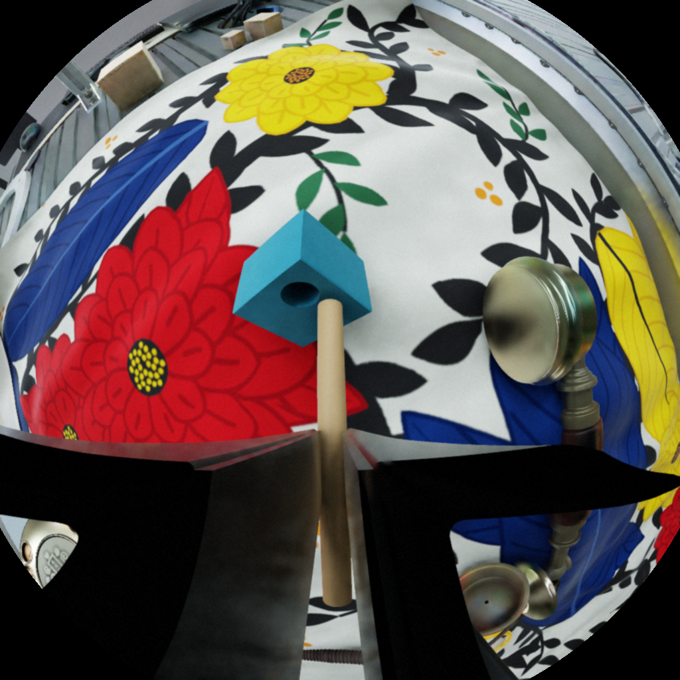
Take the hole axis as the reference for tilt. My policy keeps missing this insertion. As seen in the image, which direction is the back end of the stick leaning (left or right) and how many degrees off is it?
Left, 2 degrees

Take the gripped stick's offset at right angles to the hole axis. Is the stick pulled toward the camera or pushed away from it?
pushed

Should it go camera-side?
Yes.

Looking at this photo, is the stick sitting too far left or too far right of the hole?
It's sitting too far right.

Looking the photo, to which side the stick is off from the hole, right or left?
Right

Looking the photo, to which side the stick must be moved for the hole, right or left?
Left

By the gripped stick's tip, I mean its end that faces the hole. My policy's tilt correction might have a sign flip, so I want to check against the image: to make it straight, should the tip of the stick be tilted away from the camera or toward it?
The tip should be tilted away from the camera.

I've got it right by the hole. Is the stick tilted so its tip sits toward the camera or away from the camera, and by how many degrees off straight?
Tip toward the camera, 6°
